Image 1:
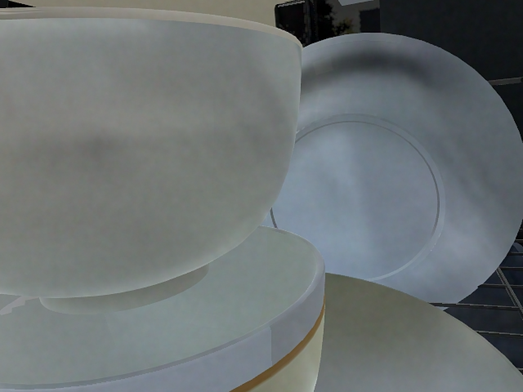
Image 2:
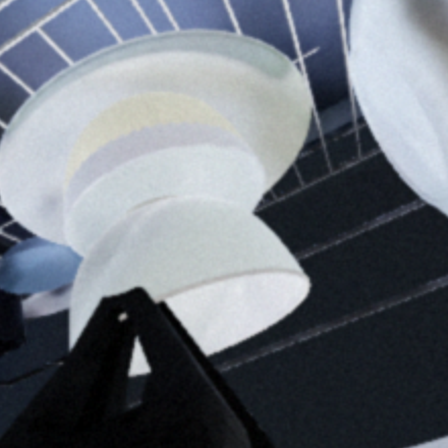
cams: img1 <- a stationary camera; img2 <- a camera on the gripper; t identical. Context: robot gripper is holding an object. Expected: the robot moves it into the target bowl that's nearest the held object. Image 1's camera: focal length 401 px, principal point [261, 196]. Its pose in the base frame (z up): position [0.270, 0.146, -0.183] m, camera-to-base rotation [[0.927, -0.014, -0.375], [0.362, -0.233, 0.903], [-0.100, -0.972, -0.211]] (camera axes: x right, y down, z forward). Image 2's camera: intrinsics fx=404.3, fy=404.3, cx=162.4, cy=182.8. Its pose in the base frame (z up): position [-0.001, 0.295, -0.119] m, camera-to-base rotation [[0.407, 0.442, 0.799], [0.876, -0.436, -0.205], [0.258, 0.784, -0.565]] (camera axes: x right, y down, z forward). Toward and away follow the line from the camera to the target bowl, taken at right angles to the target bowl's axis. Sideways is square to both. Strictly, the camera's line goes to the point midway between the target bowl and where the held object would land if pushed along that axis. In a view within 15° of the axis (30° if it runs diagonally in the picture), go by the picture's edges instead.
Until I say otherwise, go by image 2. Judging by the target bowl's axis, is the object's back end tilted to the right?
Yes
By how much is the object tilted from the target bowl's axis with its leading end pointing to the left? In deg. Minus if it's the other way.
2
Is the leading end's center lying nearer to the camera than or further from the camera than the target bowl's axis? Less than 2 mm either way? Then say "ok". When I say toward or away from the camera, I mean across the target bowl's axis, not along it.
ok
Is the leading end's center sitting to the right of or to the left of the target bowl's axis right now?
Left
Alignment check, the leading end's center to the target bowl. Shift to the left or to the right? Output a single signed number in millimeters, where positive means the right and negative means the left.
7.2
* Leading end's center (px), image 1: [129, 276]
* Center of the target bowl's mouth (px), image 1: [147, 273]
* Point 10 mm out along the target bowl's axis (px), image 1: [142, 244]
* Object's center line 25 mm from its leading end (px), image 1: [117, 197]
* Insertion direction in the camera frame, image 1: [0.10, 0.97, 0.21]
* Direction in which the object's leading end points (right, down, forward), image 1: [0.09, 0.98, 0.18]
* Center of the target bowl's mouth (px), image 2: [168, 214]
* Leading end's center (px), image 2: [157, 222]
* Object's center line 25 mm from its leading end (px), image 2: [171, 262]
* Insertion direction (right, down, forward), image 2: [-0.26, -0.78, 0.57]
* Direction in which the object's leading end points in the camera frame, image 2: [-0.29, -0.77, 0.57]
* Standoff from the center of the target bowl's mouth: 2.2 mm
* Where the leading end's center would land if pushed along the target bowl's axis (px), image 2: [156, 218]
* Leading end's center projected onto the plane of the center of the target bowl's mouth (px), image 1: [130, 283]
